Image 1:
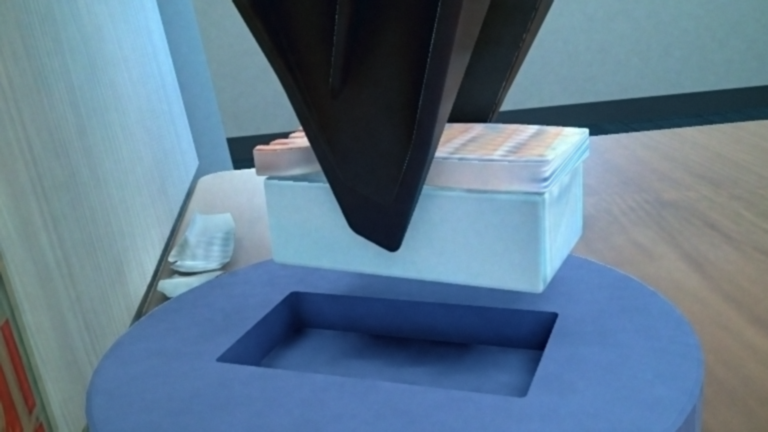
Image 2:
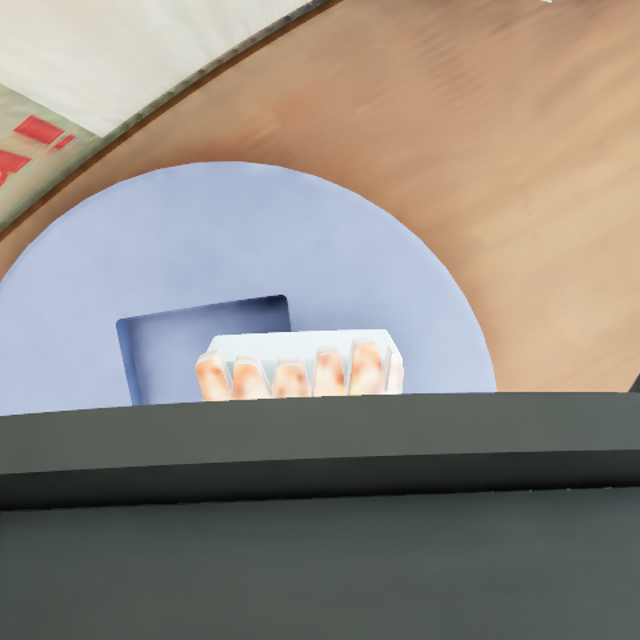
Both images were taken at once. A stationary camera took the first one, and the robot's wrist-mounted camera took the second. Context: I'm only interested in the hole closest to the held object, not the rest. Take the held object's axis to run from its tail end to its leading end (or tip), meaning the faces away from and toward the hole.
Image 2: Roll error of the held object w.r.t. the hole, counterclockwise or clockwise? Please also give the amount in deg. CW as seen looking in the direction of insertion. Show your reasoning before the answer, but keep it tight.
Across its leading end, its midline runs from [224, 480] to [386, 474]
Matched to the hole, that would run from [225, 486] to [386, 467]
So it's rolled about 5° clockwise
Answer: Clockwise, 5°
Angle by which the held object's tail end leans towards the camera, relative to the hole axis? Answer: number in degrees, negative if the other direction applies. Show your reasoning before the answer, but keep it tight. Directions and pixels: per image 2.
If it were straight, the held object would be seen about 24° from end-on
It's seen about 25° from end-on
Its tail end leans 25 - 24 = 1° away from the camera, so its leading end points towards the camera
Answer: -1
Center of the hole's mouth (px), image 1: [390, 336]
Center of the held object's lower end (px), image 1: [428, 250]
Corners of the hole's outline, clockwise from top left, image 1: [213, 361], [292, 290], [559, 312], [525, 398]
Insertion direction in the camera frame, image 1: [0.08, 0.95, 0.31]
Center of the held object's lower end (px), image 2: [305, 477]
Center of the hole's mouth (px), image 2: [223, 448]
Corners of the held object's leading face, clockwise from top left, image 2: [212, 334], [387, 327], [384, 597], [237, 603]
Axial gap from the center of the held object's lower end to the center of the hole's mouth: 14.1 mm
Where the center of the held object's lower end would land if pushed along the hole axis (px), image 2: [304, 453]
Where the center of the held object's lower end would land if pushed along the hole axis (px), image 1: [431, 303]
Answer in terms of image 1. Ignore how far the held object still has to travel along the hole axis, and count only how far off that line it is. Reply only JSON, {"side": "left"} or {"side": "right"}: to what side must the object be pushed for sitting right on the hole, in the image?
{"side": "left"}
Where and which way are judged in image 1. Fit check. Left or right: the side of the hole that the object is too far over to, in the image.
Right
